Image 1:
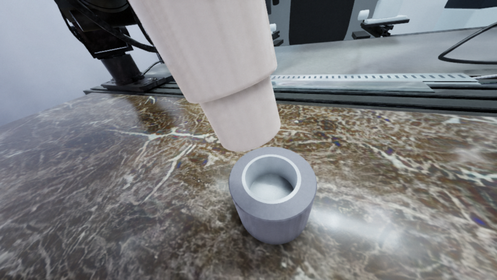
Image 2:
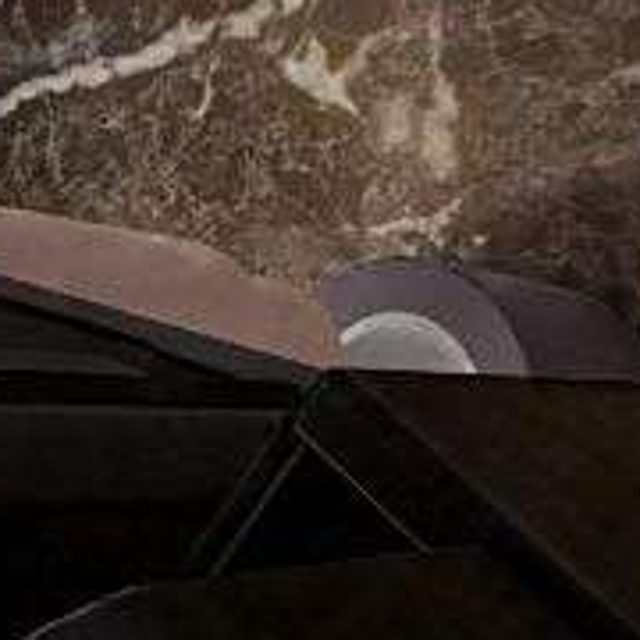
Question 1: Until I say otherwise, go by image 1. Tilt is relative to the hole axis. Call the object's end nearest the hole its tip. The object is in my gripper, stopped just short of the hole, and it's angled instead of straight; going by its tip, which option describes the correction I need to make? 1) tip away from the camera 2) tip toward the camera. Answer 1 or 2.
1

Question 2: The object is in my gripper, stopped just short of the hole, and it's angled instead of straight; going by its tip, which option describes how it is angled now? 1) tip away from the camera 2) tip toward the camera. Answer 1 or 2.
2

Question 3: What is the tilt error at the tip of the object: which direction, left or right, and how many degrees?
Right, 11.0°

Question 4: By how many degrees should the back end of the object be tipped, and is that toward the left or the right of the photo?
11.0°, toward the right.

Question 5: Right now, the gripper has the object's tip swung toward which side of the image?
Right

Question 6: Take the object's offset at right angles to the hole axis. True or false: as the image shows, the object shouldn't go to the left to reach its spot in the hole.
True

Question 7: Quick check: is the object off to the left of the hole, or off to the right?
It's off to the left.

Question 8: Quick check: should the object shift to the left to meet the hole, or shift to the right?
It should shift to the right.

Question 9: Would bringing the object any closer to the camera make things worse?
Yes
